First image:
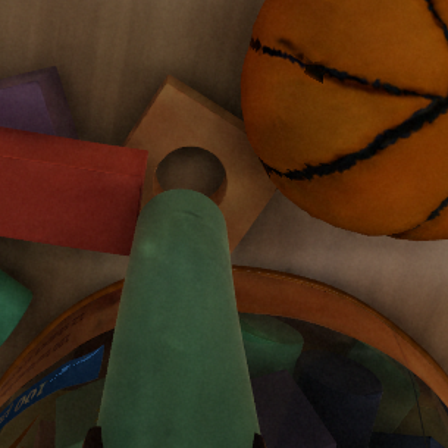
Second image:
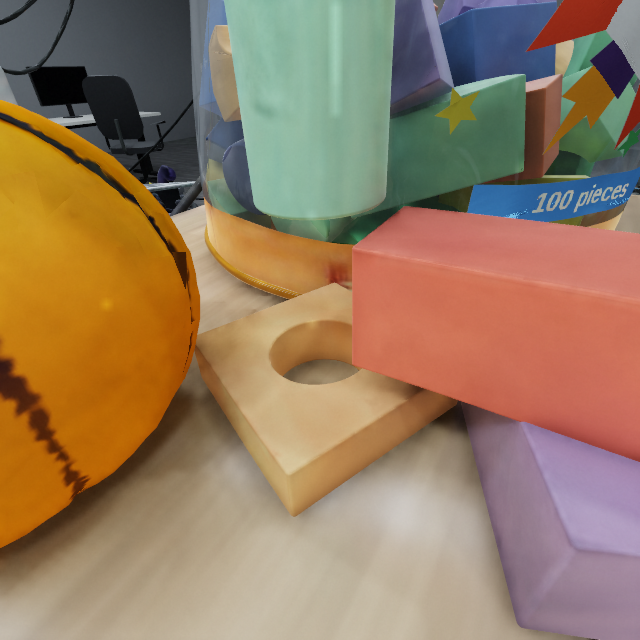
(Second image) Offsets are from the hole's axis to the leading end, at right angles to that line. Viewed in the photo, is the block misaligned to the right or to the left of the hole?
Right
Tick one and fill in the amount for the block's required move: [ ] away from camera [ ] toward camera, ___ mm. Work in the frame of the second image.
Away from camera, 3.1 mm
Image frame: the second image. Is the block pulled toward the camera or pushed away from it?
pulled
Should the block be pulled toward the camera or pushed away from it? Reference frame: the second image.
pushed
